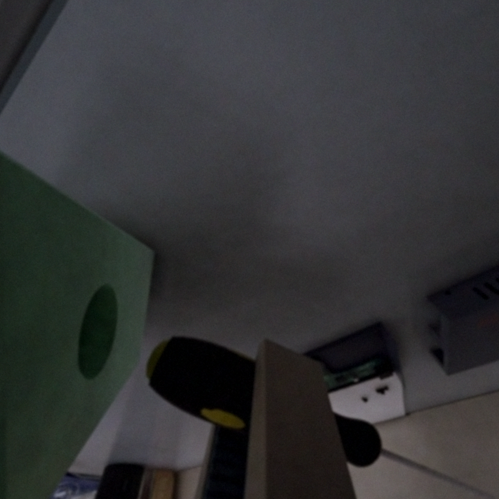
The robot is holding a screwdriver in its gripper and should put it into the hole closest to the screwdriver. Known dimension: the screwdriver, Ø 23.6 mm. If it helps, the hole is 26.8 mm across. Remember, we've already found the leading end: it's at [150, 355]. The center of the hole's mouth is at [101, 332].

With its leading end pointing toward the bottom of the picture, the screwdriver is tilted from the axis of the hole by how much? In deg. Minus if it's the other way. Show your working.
Leading end at [150, 355]
50 mm back along its center line: [293, 415]
If it were straight, that would be at [299, 378]
The difference has a component of 36.4 px toward the bottom of the picture
At about 2.88 px/mm, that's 36.4 / 2.88 = 12.6 mm
Its rear end leans asin(12.6 / 50) = 15° that way, so its leading end points toward the top of the picture
Final answer: -15

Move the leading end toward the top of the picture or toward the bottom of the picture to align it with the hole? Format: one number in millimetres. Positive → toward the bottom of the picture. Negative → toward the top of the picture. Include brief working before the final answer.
Leading end at [150, 355], hole at [101, 332]
Gap along the axis ≈ 13.6 mm
Pushed straight in, it lands at [97, 347]
Its miss has a component of 15.6 px toward the bottom of the picture
Scale that way ≈ 3.61 px/mm
Offset = 15.6 / 3.61 = 4.3 mm
Final answer: -4.3

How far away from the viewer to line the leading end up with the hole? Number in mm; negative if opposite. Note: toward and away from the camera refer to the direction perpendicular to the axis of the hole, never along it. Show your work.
Leading end at [150, 355], hole at [101, 332]
Gap along the axis ≈ 13.6 mm
Pushed straight in, it lands at [97, 347]
Its miss has a component of 0.6 px toward the viewer
Scale that way ≈ 1.28 px/mm
Offset = 0.6 / 1.28 = 0.5 mm
Final answer: 0.5

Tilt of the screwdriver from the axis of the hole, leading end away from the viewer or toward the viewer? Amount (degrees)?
away, 2°
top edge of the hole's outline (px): [111, 285]
